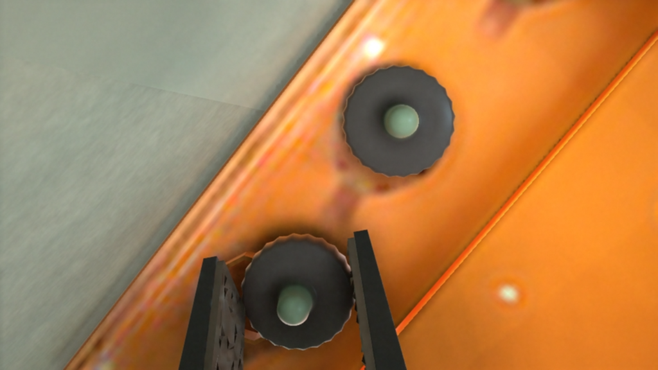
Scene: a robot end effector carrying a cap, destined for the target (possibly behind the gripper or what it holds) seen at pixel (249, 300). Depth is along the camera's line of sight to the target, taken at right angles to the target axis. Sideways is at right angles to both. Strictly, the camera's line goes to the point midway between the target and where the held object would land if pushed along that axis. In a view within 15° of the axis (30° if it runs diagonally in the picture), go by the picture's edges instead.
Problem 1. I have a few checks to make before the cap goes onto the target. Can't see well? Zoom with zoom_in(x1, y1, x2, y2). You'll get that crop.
zoom_in(130, 50, 450, 370)
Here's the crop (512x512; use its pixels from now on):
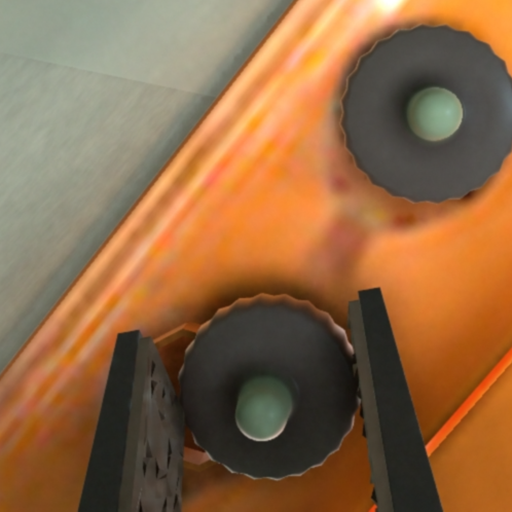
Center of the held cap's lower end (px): [272, 379]
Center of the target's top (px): [191, 400]
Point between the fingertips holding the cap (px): [262, 360]
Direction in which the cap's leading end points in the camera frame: [0.03, -0.10, 0.99]
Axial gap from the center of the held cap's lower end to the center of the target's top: 3.1 mm
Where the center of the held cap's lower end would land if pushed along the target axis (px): [273, 375]
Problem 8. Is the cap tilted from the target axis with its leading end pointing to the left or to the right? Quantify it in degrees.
1° left
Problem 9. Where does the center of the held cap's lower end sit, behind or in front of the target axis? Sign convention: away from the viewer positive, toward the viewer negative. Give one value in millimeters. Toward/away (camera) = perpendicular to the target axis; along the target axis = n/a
-12.6
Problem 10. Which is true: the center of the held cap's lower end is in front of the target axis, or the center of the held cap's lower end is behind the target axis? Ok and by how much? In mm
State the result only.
12.6 mm in front
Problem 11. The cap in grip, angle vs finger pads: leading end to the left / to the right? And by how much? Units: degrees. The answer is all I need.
0°
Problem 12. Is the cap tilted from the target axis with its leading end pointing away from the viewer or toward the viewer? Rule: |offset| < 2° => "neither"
neither
